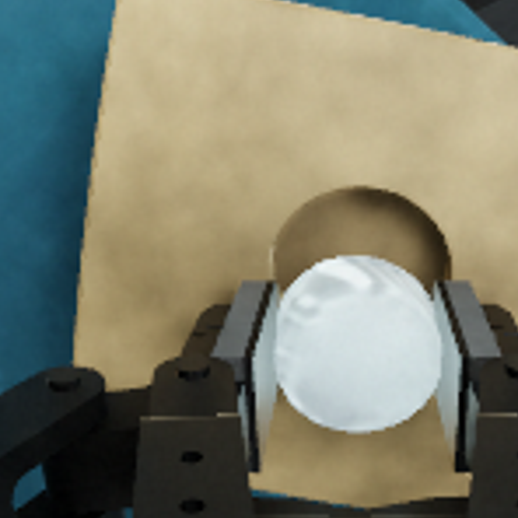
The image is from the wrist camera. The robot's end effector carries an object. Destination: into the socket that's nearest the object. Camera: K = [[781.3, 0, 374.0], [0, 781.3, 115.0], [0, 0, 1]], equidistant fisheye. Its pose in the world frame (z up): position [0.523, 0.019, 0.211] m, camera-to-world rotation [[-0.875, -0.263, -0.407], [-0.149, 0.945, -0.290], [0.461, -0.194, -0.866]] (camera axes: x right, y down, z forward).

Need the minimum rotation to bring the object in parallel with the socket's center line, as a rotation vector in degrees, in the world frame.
[0, 0, 0]
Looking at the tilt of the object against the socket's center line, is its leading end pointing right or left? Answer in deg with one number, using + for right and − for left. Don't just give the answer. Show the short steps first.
Leading end at [356, 328]
10 mm back along its center line: [356, 349]
If it were straight, that would be at [356, 349]
The difference has a component of 0.4 px left
At about 5.25 px/mm, that's 0.4 / 5.25 = 0.1 mm
Its rear end leans asin(0.1 / 10) = 1° that way, so its leading end points right
Final answer: 1
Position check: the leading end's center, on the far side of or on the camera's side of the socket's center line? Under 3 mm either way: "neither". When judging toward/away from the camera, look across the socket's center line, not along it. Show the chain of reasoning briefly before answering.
Leading end at [356, 328], socket at [360, 275]
Gap along the axis ≈ 3.2 mm
Pushed straight in, it lands at [356, 322]
Its miss has a component of 46.8 px away from the camera
Scale that way ≈ 4.51 px/mm
Offset = 46.8 / 4.51 = 10.4 mm
Final answer: far side
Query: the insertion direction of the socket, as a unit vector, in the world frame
[-0.35, -0.41, -0.84]
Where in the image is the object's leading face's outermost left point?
[276, 328]
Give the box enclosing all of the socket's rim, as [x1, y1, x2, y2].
[268, 186, 452, 358]
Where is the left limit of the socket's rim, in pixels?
[267, 275]
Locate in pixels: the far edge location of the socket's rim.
[361, 358]
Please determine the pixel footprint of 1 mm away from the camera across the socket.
4.6
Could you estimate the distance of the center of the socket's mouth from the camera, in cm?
15.9 cm
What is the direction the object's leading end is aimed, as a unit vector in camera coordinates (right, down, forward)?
[-0.02, -0.14, 0.99]
